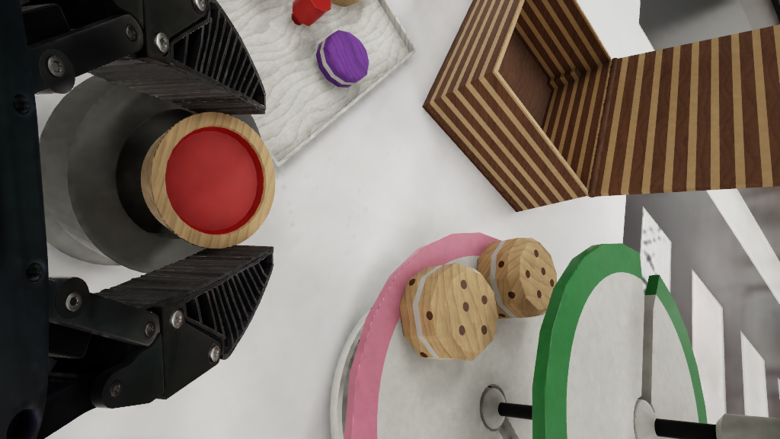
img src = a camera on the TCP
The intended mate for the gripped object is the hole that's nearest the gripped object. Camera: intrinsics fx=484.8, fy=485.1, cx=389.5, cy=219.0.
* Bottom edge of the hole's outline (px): (165, 238)
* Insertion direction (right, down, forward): [-0.80, -0.20, 0.57]
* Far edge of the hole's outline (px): (236, 189)
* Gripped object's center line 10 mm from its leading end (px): (210, 181)
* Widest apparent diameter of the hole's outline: 131 px
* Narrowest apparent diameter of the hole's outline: 121 px
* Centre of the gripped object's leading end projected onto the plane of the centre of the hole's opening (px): (183, 177)

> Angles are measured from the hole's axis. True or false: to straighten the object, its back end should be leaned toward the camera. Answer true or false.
false

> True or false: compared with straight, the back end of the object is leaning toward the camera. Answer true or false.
true

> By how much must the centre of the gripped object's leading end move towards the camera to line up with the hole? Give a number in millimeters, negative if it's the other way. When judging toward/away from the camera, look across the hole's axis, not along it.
+0.4
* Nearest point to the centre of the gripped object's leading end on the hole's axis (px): (196, 179)
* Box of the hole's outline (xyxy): [115, 109, 238, 238]

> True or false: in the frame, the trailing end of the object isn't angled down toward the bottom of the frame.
True

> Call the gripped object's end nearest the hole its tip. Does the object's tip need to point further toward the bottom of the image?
No
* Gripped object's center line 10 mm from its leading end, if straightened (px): (211, 185)
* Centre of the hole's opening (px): (183, 175)
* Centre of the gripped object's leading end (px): (197, 181)
